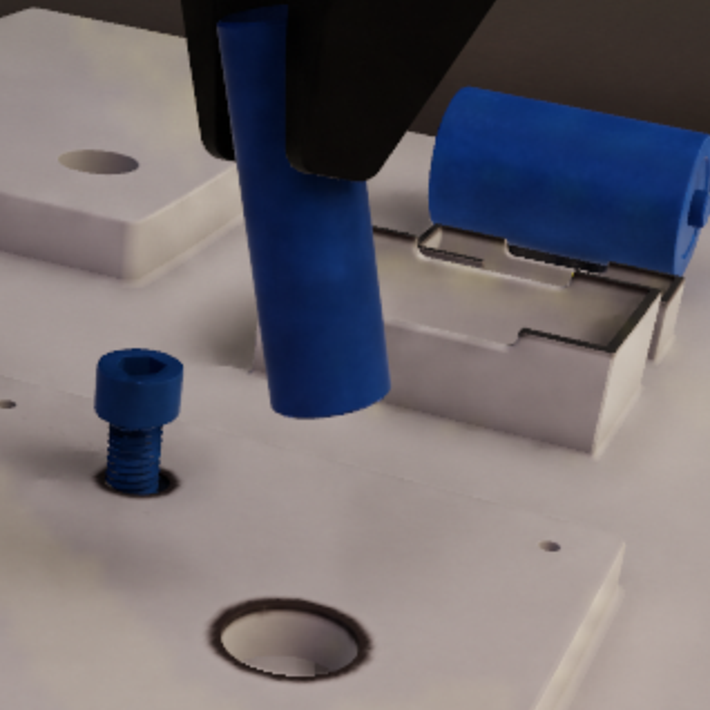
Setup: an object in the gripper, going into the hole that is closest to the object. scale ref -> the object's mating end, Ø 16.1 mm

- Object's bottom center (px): (332, 401)
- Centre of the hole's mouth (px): (290, 638)
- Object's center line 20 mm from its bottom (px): (311, 249)
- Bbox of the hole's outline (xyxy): [222, 604, 357, 675]
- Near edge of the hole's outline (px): (286, 674)
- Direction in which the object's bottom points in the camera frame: [0.11, 0.94, 0.33]
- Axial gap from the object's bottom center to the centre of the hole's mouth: 32 mm
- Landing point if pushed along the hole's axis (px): (307, 618)
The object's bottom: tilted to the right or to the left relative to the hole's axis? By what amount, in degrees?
Right, 13°
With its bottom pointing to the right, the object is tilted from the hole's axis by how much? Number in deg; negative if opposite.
13
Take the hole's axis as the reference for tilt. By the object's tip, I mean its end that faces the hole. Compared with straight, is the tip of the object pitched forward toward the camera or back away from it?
The tip is pitched forward toward the camera.
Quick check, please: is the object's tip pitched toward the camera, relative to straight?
Yes
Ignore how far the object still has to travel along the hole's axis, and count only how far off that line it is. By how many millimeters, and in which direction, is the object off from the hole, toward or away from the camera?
6 mm away from the camera
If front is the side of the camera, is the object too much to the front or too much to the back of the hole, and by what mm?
Too much to the back, 6 mm.
